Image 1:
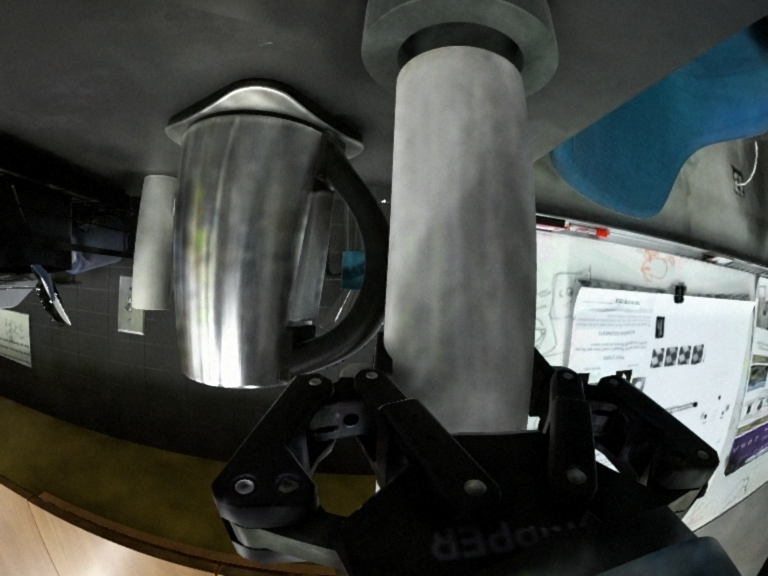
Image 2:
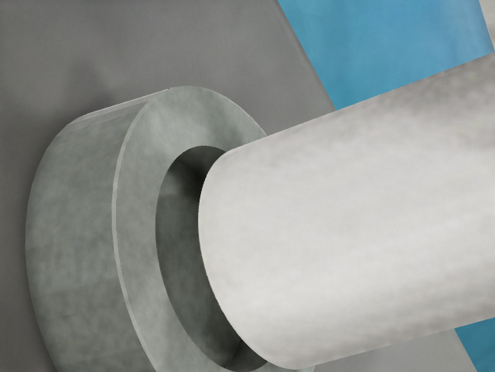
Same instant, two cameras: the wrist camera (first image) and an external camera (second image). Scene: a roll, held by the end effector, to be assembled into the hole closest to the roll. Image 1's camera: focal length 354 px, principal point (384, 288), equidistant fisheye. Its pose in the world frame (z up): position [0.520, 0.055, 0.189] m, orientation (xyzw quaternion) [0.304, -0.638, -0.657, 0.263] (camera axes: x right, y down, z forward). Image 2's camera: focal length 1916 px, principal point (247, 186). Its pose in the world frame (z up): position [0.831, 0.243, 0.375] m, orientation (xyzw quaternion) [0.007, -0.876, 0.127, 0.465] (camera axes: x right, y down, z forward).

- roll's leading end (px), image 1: (459, 86)
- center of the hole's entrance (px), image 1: (460, 63)
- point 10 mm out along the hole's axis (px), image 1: (460, 78)
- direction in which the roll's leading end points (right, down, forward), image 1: [0.05, -1.00, 0.08]
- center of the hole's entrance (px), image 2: (225, 258)
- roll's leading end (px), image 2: (270, 258)
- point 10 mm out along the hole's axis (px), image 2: (254, 251)
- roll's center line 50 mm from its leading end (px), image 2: (416, 209)
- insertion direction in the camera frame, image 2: [-0.82, 0.22, 0.54]
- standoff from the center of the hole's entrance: 13 mm
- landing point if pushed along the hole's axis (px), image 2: (232, 267)
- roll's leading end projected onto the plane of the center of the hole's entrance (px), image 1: (459, 66)
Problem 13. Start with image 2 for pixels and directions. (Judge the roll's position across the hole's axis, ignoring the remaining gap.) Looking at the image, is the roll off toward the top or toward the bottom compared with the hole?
It's off toward the bottom of the image.
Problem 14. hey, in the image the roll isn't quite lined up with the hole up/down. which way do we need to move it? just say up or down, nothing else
up
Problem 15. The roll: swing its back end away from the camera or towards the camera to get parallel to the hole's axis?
away
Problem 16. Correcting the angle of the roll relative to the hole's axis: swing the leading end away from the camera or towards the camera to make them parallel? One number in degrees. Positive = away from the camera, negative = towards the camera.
-2
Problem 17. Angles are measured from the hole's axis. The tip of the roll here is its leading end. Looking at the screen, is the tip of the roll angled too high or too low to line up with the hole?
Too low
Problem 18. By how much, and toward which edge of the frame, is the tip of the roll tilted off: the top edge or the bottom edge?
4° toward the bottom edge
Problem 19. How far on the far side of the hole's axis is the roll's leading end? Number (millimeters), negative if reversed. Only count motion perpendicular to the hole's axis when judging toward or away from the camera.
2
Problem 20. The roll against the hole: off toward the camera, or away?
away
